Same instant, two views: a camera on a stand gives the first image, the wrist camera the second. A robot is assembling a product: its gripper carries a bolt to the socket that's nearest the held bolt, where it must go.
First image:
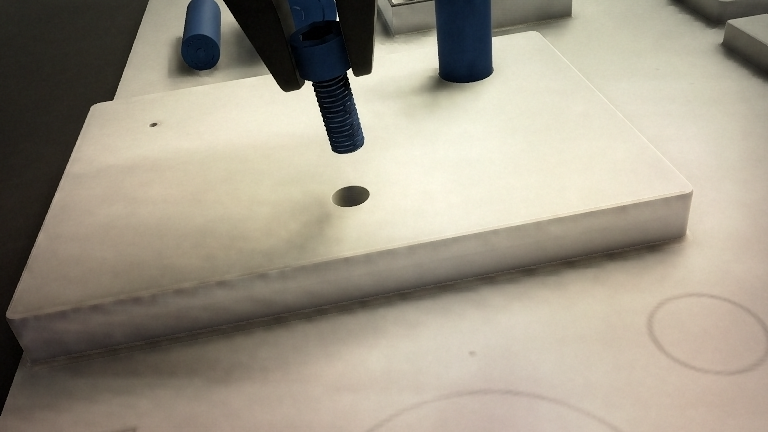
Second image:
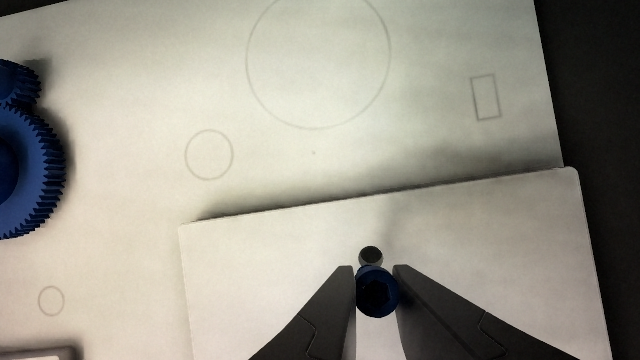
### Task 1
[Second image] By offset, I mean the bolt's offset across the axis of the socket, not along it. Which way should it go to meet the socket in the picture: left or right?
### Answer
Right

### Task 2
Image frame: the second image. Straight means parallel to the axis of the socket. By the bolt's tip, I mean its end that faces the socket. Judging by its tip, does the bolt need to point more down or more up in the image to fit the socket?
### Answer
up

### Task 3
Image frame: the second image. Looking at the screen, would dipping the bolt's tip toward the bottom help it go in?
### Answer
No

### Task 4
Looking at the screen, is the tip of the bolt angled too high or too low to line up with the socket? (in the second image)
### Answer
Too low

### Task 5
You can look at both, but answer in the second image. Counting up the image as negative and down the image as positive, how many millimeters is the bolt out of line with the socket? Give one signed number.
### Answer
+4.2 mm

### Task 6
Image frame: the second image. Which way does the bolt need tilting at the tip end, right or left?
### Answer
Right
